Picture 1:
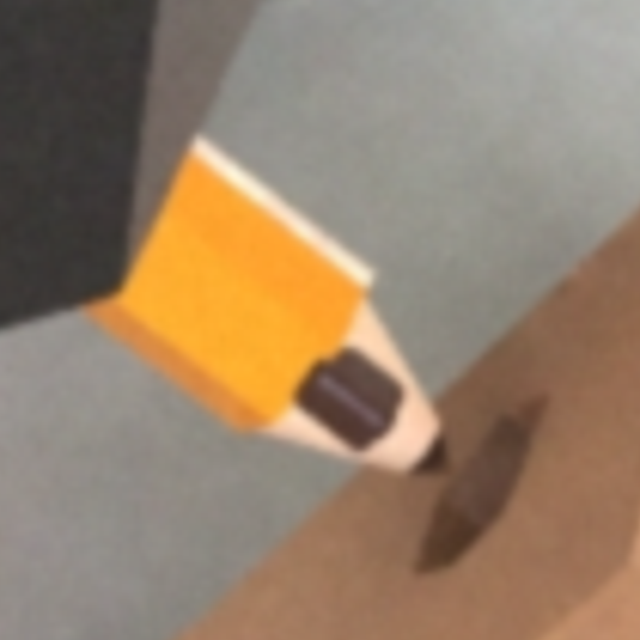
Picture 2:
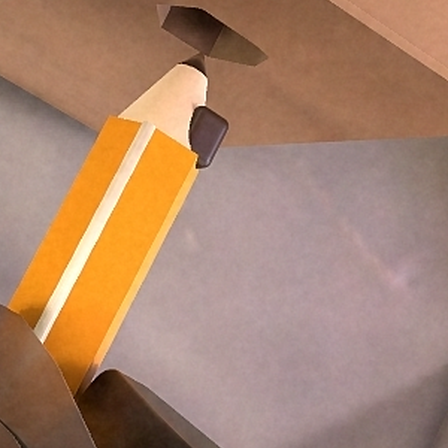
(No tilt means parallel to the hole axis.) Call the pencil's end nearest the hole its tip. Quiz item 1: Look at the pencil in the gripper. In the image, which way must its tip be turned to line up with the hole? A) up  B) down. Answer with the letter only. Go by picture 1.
A
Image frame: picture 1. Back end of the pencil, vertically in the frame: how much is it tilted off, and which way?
4°, up
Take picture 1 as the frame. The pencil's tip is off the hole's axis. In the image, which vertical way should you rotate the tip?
Up
